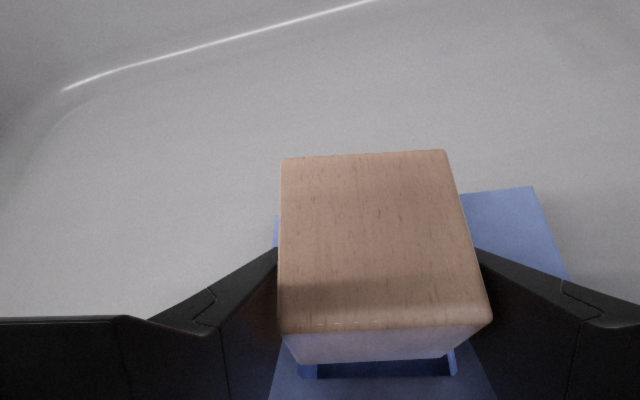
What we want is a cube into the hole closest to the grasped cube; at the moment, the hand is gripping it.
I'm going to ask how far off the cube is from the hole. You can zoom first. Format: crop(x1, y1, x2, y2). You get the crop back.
crop(170, 100, 470, 400)
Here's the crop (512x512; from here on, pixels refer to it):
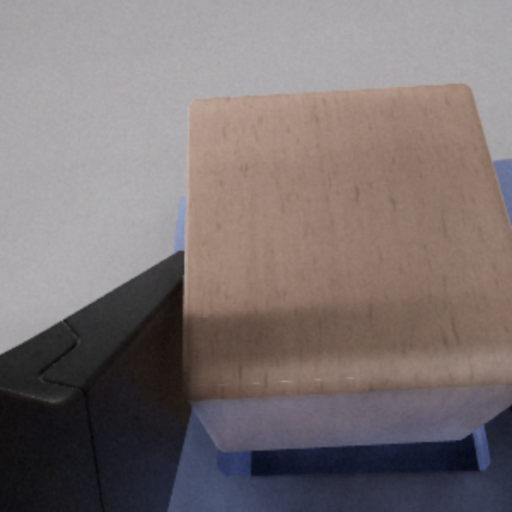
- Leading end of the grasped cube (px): [328, 322]
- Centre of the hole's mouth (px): [340, 337]
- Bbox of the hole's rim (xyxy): [216, 219, 492, 476]
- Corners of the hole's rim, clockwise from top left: [229, 241], [446, 219], [492, 470], [216, 476]
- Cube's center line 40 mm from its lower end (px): [343, 232]
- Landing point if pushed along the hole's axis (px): [332, 335]

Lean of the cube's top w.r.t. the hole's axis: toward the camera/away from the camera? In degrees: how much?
Toward, 7.1°

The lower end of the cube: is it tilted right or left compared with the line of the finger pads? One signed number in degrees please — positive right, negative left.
-0.4

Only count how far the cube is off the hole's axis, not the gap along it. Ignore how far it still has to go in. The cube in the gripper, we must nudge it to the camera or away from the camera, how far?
To the camera, 1 mm.

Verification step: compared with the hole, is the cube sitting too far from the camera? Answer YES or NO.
YES

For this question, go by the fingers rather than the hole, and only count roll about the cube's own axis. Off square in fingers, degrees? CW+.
-1.9°

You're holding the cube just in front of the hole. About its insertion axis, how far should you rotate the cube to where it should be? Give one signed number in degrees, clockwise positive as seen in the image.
+3.0°

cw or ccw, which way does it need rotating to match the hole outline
cw

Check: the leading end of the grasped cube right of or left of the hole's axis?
Left

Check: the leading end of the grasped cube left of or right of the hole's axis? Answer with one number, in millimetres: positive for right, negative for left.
-1

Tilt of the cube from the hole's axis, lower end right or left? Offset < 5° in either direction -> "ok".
Left

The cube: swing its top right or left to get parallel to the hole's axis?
Left
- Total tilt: 11.7°
